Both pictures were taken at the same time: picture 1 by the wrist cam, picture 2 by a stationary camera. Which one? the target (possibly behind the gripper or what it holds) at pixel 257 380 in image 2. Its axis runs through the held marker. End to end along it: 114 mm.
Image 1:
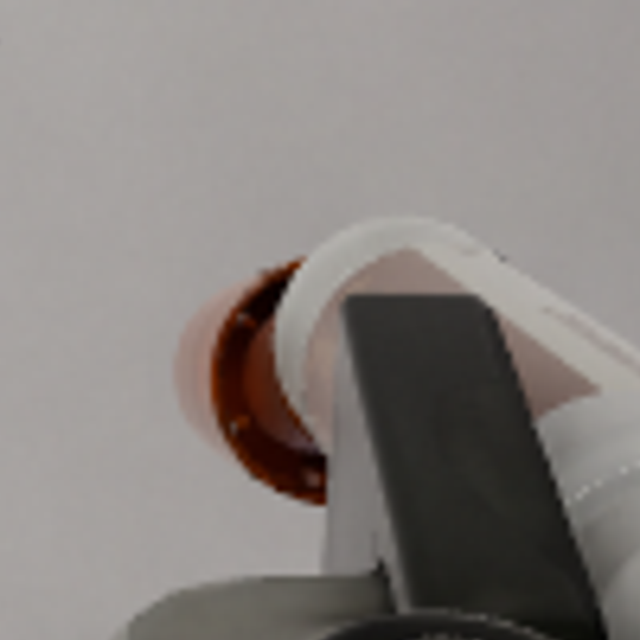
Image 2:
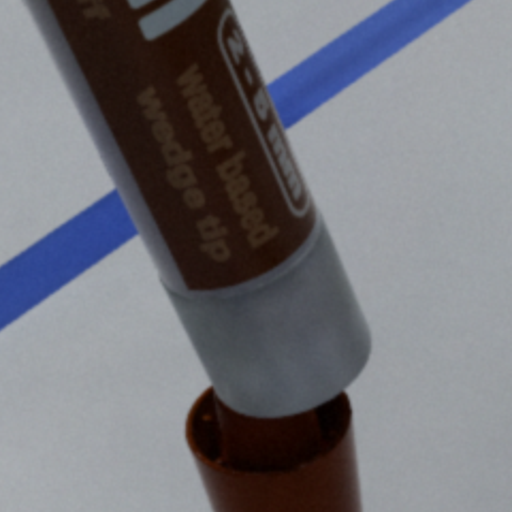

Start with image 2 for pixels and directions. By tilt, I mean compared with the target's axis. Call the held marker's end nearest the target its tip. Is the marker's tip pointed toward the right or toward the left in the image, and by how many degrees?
Toward the right, 9°

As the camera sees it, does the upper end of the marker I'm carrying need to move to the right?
Yes

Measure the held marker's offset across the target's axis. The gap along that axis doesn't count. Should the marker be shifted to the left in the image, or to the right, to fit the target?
It should be shifted to the left.

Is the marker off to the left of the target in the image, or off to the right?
It's off to the right.

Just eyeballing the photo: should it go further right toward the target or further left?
It should go further left.
